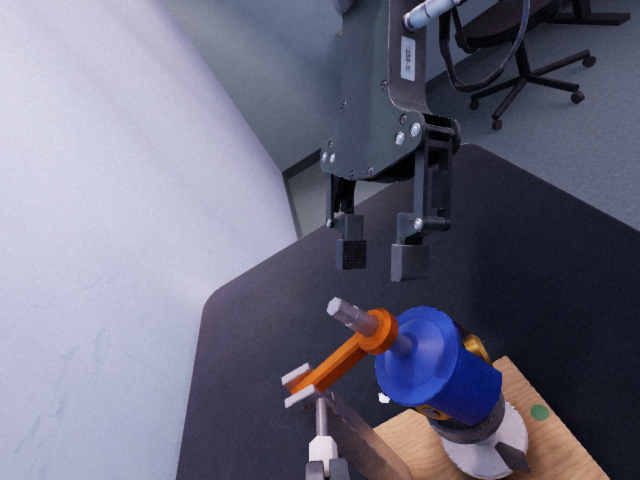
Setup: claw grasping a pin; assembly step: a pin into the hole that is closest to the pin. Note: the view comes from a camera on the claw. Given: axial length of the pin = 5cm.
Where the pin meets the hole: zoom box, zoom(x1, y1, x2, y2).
zoom(260, 360, 360, 460)
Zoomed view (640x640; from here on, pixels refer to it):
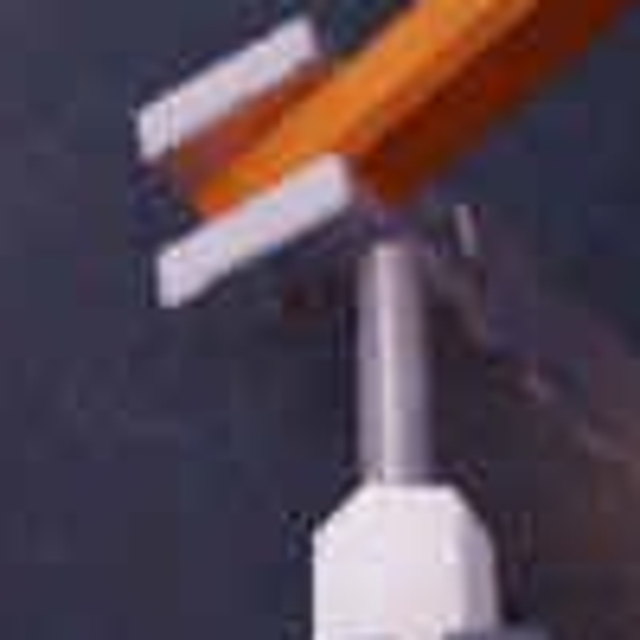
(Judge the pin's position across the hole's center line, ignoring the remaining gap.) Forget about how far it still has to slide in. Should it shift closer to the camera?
No
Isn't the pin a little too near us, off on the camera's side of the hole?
Yes
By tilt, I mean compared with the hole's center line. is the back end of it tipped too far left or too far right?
left
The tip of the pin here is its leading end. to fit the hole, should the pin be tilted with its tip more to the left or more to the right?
left
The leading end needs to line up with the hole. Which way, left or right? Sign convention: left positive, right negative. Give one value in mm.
8.0
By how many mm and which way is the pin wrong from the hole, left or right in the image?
8.0 mm right
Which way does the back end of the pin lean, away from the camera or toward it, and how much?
Toward the camera, 8 degrees.
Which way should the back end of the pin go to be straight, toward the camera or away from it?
Away from the camera, by 8°.
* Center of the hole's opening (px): (310, 306)
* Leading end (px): (391, 259)
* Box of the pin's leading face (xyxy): [358, 234, 424, 284]
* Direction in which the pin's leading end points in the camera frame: [-0.03, -0.39, 0.92]
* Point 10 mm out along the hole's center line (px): (329, 404)
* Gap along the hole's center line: 1.8 mm
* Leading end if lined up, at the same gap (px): (314, 323)
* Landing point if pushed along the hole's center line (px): (387, 242)
